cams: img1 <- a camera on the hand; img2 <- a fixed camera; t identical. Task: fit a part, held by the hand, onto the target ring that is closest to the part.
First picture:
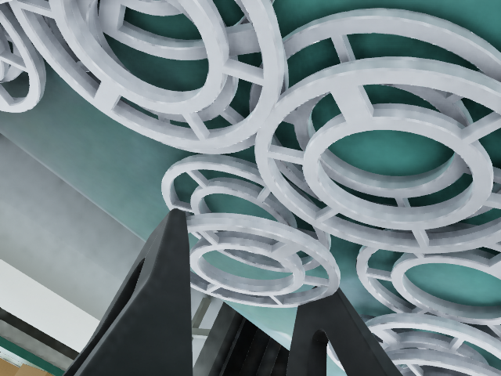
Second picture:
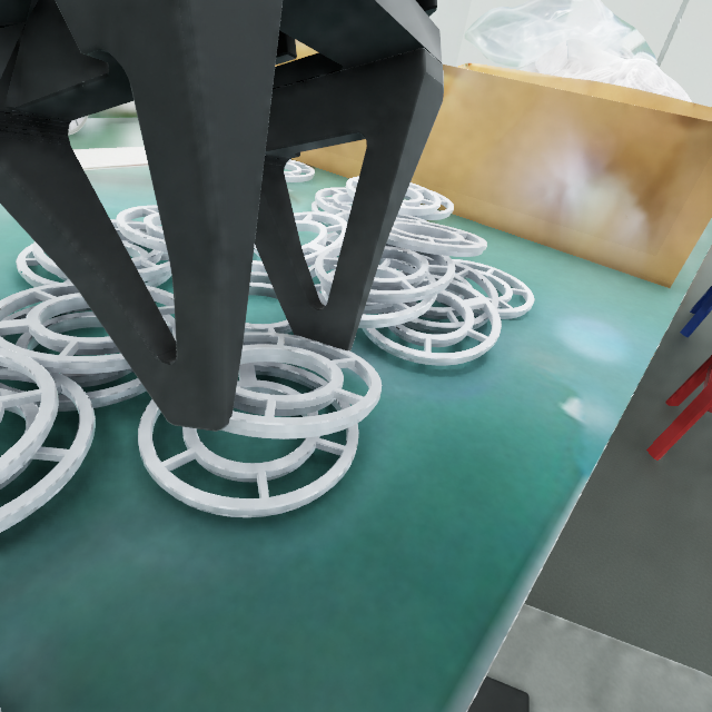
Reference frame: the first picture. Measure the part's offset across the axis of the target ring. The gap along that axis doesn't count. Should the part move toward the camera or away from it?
toward
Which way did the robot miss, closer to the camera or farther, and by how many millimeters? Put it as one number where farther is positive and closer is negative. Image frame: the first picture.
+3.2 mm
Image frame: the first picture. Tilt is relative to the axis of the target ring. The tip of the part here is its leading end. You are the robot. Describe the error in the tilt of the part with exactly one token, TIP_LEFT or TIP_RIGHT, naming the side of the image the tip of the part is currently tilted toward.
TIP_LEFT
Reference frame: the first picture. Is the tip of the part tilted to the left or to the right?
The tip is tilted to the left.
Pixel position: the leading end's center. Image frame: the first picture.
[248, 258]
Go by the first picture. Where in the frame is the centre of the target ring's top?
[241, 224]
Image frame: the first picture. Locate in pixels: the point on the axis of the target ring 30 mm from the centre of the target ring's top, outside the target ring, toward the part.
[195, 317]
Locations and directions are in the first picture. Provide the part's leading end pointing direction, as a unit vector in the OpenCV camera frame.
[0.17, -0.82, 0.55]
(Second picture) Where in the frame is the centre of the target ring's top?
[254, 420]
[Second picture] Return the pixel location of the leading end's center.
[275, 384]
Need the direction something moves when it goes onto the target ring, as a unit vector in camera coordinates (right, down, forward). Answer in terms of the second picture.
[-0.16, 0.82, 0.55]
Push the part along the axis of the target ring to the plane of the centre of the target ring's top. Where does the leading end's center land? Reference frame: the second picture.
[273, 407]
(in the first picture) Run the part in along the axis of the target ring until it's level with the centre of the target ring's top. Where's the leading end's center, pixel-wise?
[258, 237]
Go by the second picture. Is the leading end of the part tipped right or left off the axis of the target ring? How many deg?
1° left
